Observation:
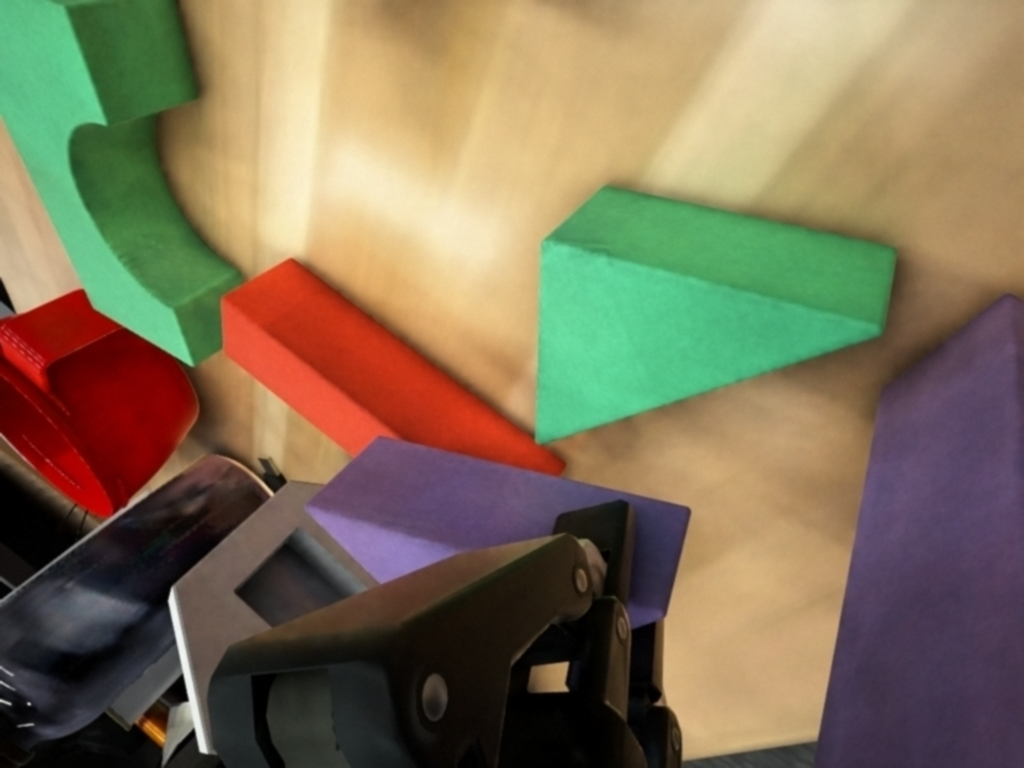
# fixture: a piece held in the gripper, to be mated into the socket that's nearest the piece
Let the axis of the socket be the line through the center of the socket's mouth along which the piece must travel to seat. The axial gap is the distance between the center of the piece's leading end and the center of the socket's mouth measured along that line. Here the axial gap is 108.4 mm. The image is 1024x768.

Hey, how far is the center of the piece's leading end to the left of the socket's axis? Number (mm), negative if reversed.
-3
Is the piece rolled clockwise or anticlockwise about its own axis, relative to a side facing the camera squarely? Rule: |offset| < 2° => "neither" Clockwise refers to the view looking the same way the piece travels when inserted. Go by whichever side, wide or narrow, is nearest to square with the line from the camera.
anticlockwise
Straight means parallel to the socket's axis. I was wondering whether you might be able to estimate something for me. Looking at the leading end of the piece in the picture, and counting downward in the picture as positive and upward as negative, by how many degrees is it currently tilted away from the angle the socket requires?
+7°
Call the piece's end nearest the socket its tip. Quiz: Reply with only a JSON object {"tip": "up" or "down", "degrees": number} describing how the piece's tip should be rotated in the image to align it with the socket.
{"tip": "up", "degrees": 7}
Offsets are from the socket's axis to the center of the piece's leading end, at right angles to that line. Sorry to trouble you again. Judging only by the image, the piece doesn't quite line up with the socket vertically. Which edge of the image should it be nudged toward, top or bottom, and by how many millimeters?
Bottom, 3 mm
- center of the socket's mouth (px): [328, 613]
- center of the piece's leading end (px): [424, 551]
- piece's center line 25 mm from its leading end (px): [468, 523]
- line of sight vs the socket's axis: 15°
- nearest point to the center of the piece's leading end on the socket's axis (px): [413, 560]
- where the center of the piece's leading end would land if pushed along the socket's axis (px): [337, 606]
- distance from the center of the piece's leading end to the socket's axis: 5 mm
